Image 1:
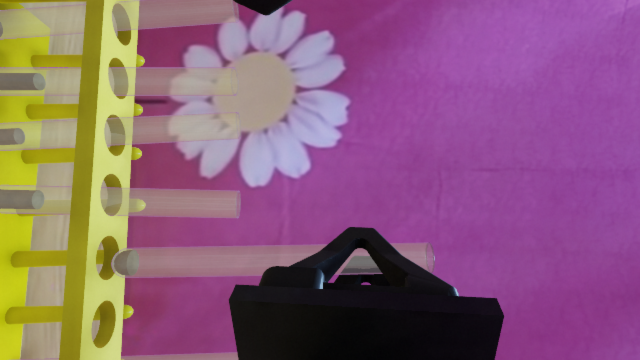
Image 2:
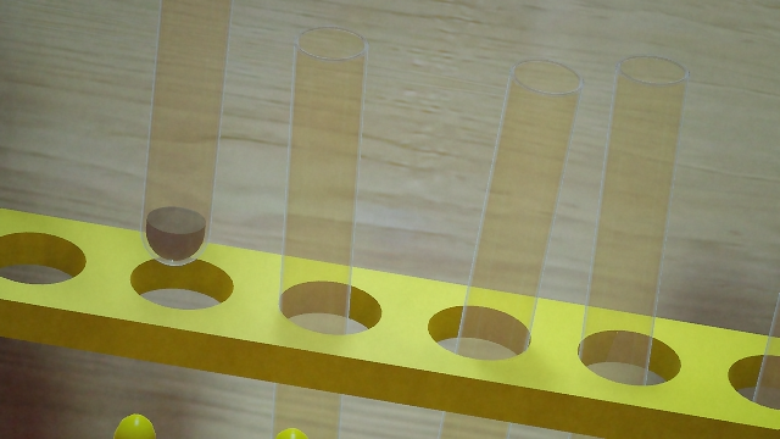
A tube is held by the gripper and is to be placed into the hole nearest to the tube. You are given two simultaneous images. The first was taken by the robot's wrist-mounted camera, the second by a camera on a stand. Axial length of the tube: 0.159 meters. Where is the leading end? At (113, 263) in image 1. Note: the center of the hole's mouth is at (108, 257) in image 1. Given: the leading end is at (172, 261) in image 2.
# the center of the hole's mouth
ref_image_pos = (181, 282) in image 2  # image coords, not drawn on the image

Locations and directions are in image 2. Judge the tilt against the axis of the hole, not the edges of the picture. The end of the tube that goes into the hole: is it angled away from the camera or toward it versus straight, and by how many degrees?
Toward the camera, 2°

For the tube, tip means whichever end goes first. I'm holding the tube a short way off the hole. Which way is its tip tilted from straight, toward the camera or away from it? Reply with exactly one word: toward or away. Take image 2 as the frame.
toward

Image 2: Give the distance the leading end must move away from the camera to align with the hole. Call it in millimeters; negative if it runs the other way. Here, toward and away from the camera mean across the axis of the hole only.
-2

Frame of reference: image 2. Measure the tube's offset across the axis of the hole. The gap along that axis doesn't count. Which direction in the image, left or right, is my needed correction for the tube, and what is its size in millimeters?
Right, 2 mm

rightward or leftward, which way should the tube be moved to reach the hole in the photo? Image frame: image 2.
rightward
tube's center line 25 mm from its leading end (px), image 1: (162, 262)
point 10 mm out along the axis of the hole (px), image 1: (127, 257)
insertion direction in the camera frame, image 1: [-1.00, 0.03, -0.02]
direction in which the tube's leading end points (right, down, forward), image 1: [-1.00, 0.02, 0.02]
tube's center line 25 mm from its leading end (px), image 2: (182, 156)
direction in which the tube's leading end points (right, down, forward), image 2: [-0.11, 0.89, 0.45]
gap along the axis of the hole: 4 mm
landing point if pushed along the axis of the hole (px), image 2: (171, 276)
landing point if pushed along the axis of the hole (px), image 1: (105, 263)
